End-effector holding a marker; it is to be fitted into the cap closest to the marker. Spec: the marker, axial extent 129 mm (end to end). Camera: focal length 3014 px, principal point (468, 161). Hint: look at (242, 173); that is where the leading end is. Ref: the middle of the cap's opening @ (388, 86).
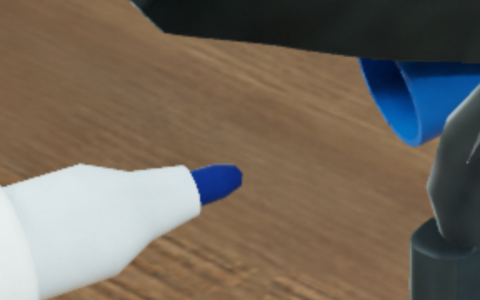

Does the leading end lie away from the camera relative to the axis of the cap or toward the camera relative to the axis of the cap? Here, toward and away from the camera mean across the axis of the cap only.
toward
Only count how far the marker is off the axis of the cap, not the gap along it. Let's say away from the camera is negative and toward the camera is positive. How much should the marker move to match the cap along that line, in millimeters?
-3.2 mm
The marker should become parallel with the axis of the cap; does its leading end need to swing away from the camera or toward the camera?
toward
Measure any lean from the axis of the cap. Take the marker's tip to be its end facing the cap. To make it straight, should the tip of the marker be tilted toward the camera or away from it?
The tip should be tilted 5° toward the camera.
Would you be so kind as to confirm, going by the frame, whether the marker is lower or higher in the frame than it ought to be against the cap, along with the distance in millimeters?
Lower, 1.8 mm
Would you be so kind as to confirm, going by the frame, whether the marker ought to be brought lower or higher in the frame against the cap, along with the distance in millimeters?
Higher, 1.8 mm
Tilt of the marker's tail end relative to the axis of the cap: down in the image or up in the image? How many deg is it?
7° up
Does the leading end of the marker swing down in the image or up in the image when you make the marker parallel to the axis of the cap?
up
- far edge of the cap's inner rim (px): (373, 94)
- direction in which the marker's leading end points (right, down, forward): [0.87, -0.29, 0.39]
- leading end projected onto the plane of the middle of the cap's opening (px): (402, 97)
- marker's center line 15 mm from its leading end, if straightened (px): (122, 231)
